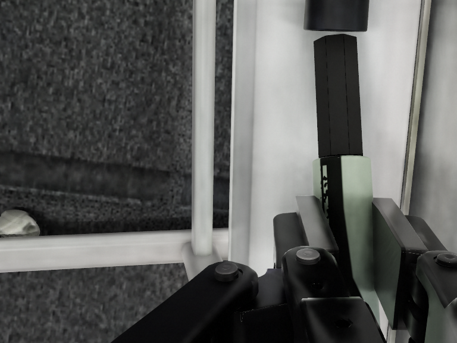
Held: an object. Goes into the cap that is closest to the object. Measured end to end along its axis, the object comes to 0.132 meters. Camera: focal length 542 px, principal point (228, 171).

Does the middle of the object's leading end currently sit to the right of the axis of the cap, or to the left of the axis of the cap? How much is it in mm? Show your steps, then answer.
Leading end at (335, 42), cap at (334, 31)
Gap along the axis ≈ 3.3 mm
Pushed straight in, it lands at (336, 31)
Its miss has a component of 1.2 px to the right
Scale that way ≈ 3.35 px/mm
Offset = 1.2 / 3.35 = 0.4 mm
Final answer: 0.4 mm right

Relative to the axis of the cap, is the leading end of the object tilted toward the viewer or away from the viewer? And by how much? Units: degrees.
21 degrees away

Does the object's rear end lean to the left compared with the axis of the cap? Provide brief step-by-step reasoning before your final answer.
Leading end at (335, 42)
50 mm back along its center line: (342, 204)
If it were straight, that would be at (323, 197)
The difference has a component of 18.4 px to the right
At about 3.25 px/mm, that's 18.4 / 3.25 = 5.7 mm
Its rear end leans asin(5.7 / 50) = 7° that way, so its leading end points to the left
Final answer: no

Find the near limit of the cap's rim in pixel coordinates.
(334, 30)

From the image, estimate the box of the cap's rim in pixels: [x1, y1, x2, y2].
[309, 30, 360, 31]

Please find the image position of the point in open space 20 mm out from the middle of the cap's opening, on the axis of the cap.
(330, 97)

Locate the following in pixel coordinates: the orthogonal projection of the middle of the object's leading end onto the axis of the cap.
(334, 42)
